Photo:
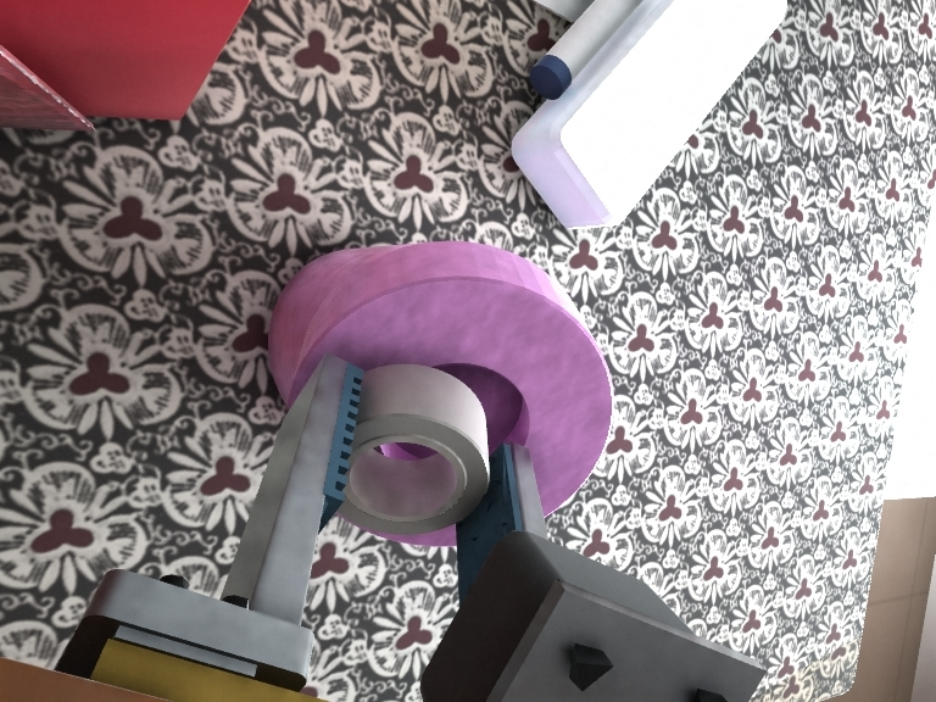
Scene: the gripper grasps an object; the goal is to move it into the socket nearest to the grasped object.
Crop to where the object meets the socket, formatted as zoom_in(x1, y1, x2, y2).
zoom_in(180, 230, 580, 630)
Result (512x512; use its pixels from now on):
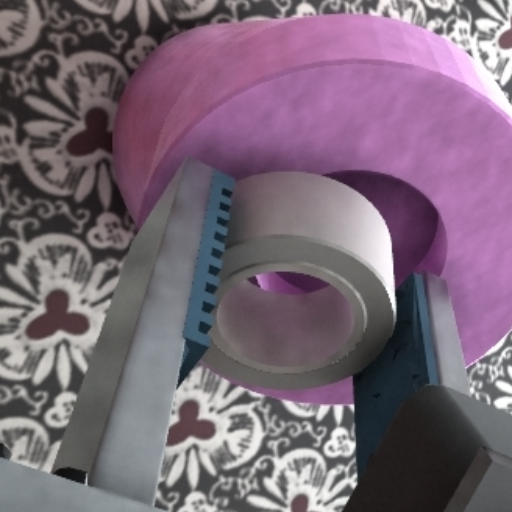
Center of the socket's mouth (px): (350, 254)
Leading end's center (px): (291, 250)
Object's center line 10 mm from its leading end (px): (288, 286)
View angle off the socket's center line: 36°
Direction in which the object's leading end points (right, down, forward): [-0.02, -0.58, 0.81]
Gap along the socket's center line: 4 mm
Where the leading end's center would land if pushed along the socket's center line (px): (290, 238)

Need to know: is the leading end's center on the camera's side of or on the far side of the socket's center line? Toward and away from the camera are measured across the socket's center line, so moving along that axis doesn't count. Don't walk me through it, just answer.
Camera's side

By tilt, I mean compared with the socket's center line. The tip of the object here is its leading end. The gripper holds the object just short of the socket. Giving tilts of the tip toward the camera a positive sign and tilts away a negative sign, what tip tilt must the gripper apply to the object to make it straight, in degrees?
-6°

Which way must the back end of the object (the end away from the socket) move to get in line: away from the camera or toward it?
Toward it

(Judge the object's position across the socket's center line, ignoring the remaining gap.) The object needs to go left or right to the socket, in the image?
Right

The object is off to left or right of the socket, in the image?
Left
